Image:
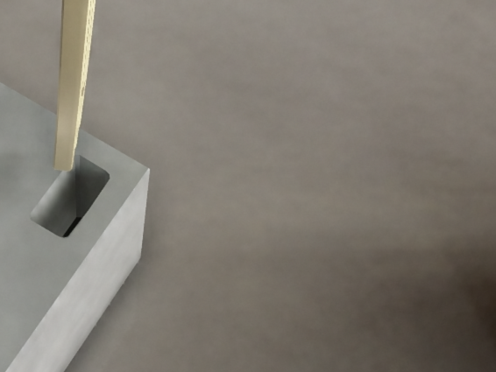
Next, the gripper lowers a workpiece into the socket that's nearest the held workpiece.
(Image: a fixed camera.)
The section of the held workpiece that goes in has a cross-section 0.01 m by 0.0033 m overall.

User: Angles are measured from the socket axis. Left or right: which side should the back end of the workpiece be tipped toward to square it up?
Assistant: Left

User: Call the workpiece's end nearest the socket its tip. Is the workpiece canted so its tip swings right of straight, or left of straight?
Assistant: Left

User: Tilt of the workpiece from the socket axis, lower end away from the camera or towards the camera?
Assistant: away

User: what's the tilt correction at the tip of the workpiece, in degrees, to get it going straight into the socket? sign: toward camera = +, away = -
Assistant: +4.9°

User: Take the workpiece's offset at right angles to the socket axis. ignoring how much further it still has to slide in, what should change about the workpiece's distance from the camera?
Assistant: make it closer

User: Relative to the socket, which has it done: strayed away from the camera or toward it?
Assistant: away

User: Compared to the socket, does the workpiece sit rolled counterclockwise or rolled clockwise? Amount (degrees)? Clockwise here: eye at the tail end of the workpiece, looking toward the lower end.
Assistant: counterclockwise, 24.8°
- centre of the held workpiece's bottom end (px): (66, 146)
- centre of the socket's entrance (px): (71, 195)
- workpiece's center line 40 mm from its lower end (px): (79, 27)
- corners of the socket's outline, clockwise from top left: (75, 152), (113, 174), (65, 241), (26, 217)
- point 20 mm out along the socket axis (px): (68, 140)
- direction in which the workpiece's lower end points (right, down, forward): [-0.13, 0.46, 0.88]
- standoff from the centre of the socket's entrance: 8.0 mm
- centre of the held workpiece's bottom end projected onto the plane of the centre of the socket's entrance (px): (67, 167)
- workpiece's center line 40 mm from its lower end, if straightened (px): (60, 6)
